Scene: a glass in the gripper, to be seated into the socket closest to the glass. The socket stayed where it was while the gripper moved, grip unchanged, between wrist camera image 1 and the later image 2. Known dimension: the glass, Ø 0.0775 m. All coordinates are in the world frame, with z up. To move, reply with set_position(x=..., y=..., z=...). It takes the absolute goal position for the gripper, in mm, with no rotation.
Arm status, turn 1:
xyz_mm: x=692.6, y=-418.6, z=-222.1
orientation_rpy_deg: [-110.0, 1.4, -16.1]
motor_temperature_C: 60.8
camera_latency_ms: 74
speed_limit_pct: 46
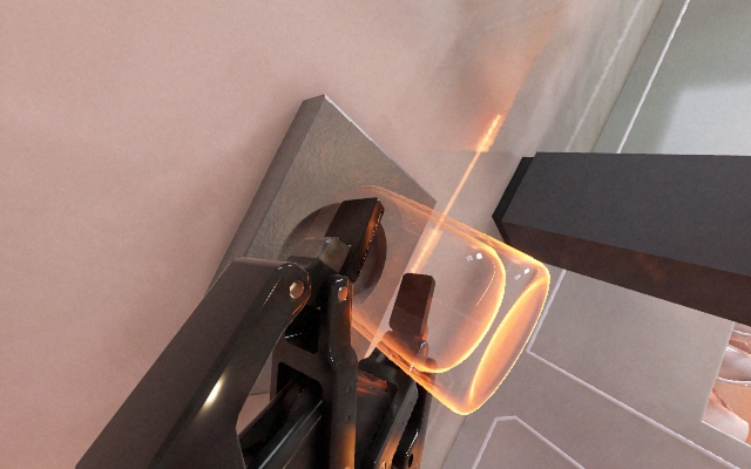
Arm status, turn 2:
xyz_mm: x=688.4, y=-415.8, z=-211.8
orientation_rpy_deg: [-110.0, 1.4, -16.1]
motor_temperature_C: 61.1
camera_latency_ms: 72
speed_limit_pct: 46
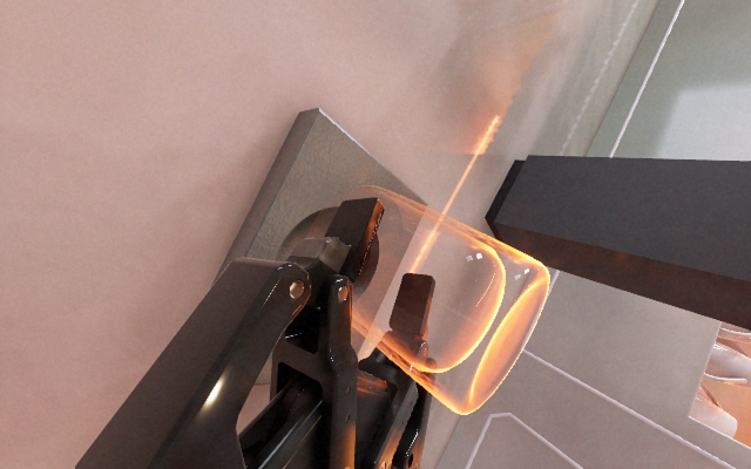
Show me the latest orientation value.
[-110.0, 1.4, -16.1]
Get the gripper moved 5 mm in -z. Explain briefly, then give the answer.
Now at x=688.4, y=-415.8, z=-211.8
Move by x=0.0, y=0.0, z=-5.0
x: 688.4 + 0.0 = 688.4
y: -415.8 + 0.0 = -415.8
z: -211.8 - 5.0 = -216.8
Final answer: set_position(x=688.4, y=-415.8, z=-216.8)
